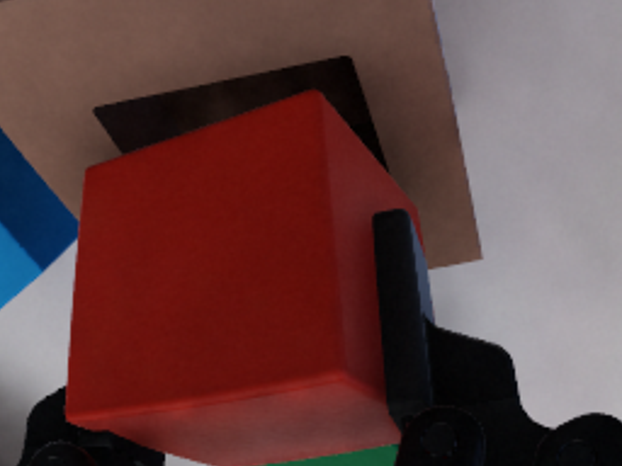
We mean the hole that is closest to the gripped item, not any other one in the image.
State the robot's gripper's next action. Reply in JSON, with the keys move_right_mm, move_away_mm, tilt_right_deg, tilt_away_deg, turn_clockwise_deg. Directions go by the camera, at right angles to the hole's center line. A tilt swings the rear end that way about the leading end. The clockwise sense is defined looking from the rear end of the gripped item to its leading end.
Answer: {"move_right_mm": -0.5, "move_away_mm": 0.0, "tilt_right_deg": -2, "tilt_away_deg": -5, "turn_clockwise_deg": 11}
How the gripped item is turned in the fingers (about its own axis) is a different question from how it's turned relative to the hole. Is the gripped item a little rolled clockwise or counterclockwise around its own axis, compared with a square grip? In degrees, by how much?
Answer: counterclockwise, 10.3°
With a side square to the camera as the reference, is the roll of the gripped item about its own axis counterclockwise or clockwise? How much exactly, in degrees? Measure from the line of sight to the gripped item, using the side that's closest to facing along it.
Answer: counterclockwise, 28.3°
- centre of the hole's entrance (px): (256, 164)
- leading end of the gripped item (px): (259, 188)
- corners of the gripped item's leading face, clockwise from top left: (81, 165), (317, 83), (418, 205), (218, 262)
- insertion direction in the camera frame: [-0.04, -0.70, 0.72]
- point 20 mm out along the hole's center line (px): (255, 248)
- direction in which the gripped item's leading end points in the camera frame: [-0.07, -0.76, 0.65]
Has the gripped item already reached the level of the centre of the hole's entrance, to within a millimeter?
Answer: no
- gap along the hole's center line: 6.1 mm
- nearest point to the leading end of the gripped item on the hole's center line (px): (256, 188)
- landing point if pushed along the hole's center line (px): (259, 164)
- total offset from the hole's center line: 0.5 mm
